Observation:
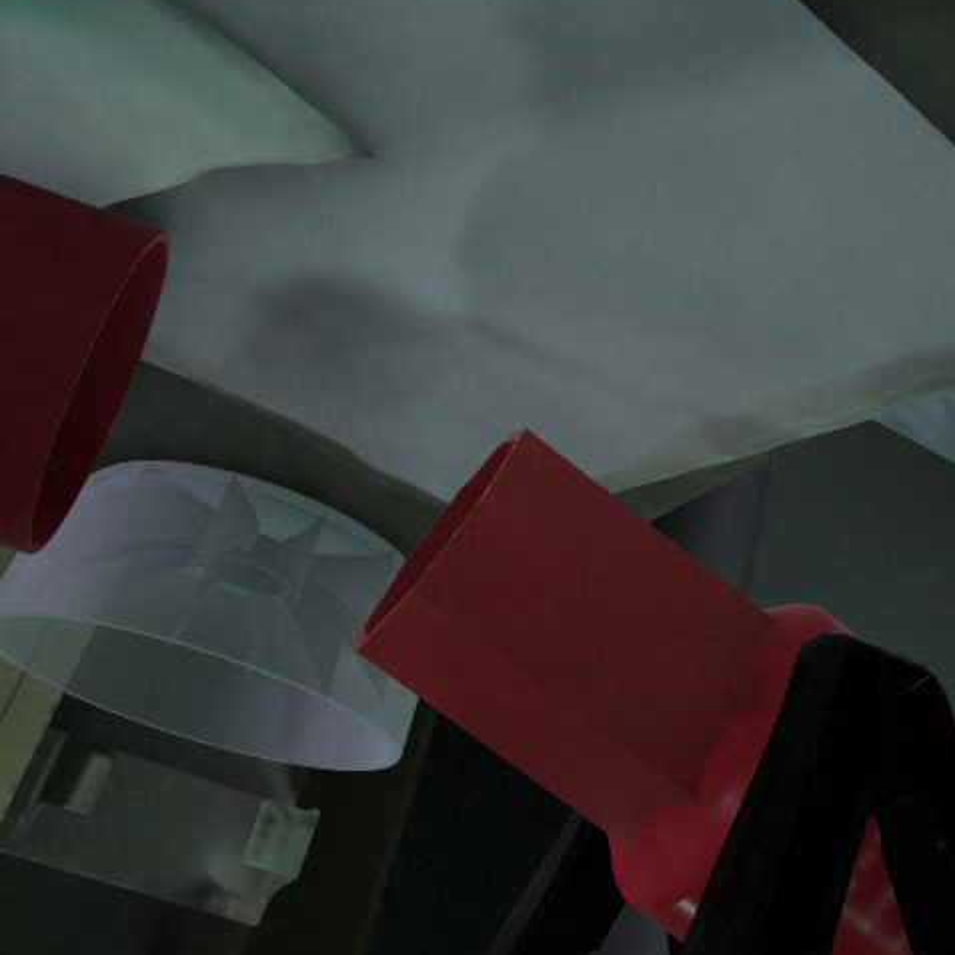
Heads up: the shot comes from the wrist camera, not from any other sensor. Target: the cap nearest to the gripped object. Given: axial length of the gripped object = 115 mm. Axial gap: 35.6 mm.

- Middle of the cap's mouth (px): (103, 390)

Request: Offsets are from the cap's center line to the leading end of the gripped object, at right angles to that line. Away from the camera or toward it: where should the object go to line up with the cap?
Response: Away from it

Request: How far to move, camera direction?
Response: 6 mm away from the camera.
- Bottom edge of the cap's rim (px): (38, 546)
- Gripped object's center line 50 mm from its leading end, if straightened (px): (865, 671)
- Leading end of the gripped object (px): (439, 534)
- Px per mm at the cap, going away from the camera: 1.5
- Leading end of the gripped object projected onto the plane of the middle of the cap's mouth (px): (81, 419)
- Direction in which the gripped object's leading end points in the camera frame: [-0.78, -0.62, -0.12]

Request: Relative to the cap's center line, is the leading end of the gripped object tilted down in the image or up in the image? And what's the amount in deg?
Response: Up, 19°

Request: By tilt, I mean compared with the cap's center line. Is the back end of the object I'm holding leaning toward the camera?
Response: Yes.

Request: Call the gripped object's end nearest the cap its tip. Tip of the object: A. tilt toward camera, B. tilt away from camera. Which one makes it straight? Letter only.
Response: A
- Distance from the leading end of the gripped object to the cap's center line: 7 mm
